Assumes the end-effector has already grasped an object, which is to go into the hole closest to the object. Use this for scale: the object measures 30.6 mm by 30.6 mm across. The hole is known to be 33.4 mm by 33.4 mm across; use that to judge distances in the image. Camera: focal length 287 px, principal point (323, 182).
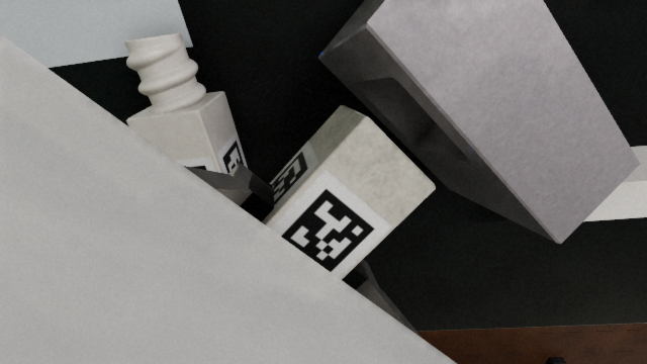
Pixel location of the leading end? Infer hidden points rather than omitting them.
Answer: (385, 141)

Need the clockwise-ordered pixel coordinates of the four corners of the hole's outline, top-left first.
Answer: (352, 82), (393, 76), (474, 164), (413, 145)

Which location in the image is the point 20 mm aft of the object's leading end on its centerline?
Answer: (341, 187)

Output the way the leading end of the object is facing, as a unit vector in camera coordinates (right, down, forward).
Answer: [0.68, -0.72, -0.16]

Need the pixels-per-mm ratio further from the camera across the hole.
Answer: 0.9

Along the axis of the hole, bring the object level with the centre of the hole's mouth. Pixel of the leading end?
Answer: (405, 118)

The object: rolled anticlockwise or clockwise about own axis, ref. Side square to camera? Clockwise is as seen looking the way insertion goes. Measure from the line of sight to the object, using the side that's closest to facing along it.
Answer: clockwise

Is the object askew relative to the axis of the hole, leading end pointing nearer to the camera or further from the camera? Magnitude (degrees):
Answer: 4 degrees nearer

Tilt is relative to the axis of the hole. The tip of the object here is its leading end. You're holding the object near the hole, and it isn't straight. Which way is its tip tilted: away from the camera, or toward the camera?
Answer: toward

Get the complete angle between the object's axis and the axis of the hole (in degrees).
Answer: 5
